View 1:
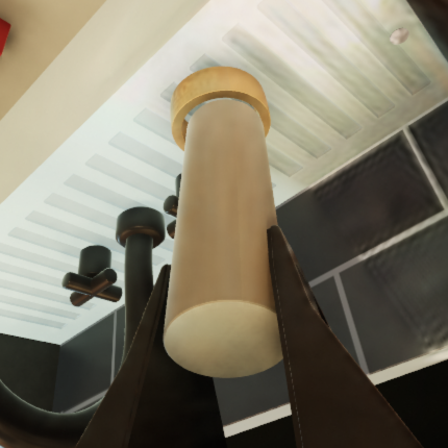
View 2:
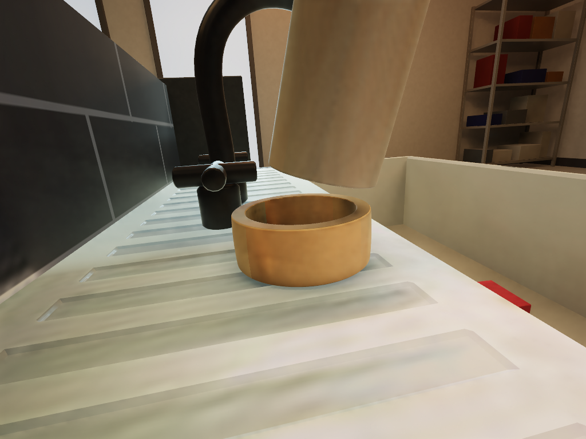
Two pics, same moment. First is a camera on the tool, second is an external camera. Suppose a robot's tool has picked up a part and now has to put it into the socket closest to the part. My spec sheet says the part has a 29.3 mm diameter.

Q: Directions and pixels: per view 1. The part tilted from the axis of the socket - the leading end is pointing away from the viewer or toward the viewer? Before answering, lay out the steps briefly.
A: Leading end at (225,132)
50 mm back along its center line: (226,224)
If it were straight, that would be at (243,247)
The difference has a component of 21.0 px toward the viewer
At about 1.79 px/mm, that's 21.0 / 1.79 = 11.7 mm
Its tail end leans asin(11.7 / 50) = 14° that way, so its leading end points away from the viewer
Final answer: away
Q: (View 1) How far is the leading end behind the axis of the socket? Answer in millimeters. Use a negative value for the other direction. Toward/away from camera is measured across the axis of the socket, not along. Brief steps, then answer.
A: View 1: leading end at (225,132), socket at (221,128)
View 2: leading end at (321,173), socket at (300,207)
Let g be the gap along the axis, d the offset away from view 1's camera, and s the offset to the right in view 1
s ≈ 1.2 mm
In view 1 it looks 1.8 mm out along the axis: 0.71 g + 0.71 d = 1.8
In view 2 it looks 6.3 mm across the axis (right is positive): -0.89 d - 0.45 s = 6.3
Solving: g = 10.2 mm, d = -7.7 mm
Final answer: -7.7
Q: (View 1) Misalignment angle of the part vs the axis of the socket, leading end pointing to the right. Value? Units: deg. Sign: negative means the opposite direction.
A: 5
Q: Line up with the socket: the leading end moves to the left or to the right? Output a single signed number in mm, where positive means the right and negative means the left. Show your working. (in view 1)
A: Leading end at (225,132), socket at (221,128)
Gap along the axis ≈ 10.2 mm
Pushed straight in, it lands at (222,114)
Its miss has a component of 3.0 px to the right
Scale that way ≈ 2.5 px/mm
Offset = 3.0 / 2.5 = 1.2 mm
Final answer: -1.2
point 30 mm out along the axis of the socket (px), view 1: (230,186)
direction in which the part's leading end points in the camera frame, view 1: [-0.02, -0.56, 0.83]
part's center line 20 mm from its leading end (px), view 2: (339,94)
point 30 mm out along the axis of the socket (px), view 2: (294,98)
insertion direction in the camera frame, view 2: [0.06, 0.95, 0.29]
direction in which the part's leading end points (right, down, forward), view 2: [-0.18, 0.93, 0.32]
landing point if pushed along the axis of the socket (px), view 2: (322,210)
